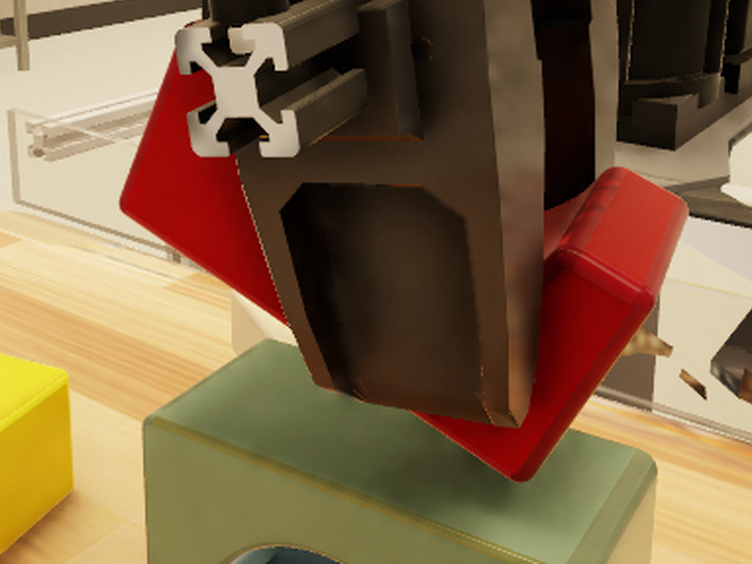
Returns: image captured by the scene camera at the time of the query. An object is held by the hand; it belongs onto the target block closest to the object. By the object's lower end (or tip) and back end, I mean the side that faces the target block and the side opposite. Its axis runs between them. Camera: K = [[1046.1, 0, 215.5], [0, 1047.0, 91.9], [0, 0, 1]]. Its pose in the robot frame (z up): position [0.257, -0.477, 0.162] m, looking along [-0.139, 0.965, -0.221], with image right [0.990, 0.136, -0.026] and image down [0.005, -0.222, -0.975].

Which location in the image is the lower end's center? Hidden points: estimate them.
(348, 292)
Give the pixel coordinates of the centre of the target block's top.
(387, 431)
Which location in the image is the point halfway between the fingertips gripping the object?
(480, 323)
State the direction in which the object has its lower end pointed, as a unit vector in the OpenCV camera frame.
[-0.32, 0.83, 0.45]
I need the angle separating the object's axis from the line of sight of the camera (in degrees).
56
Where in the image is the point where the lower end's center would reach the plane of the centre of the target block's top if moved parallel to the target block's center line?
(348, 410)
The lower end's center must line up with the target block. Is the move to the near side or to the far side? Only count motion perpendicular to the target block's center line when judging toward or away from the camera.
near side
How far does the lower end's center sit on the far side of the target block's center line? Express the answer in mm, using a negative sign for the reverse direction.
5
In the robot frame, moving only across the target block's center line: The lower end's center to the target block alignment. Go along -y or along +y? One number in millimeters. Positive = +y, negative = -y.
-5
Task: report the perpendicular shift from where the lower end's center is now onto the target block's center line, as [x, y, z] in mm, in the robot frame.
[5.2, -4.8, 0.0]
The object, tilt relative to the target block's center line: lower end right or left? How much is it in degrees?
22° left
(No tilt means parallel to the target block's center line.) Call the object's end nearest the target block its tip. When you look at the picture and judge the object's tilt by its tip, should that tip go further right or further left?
The tip should go further right.
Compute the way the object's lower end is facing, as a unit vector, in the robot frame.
[-0.38, 0.20, -0.90]
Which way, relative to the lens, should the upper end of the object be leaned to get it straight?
Away from the lens
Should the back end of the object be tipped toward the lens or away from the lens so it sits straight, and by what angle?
Away from the lens, 13°
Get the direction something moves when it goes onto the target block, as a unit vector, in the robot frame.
[0.00, 0.00, -1.00]
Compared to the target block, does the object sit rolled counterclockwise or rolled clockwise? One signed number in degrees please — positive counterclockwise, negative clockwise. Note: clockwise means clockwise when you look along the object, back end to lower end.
7
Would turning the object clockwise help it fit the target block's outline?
Yes.
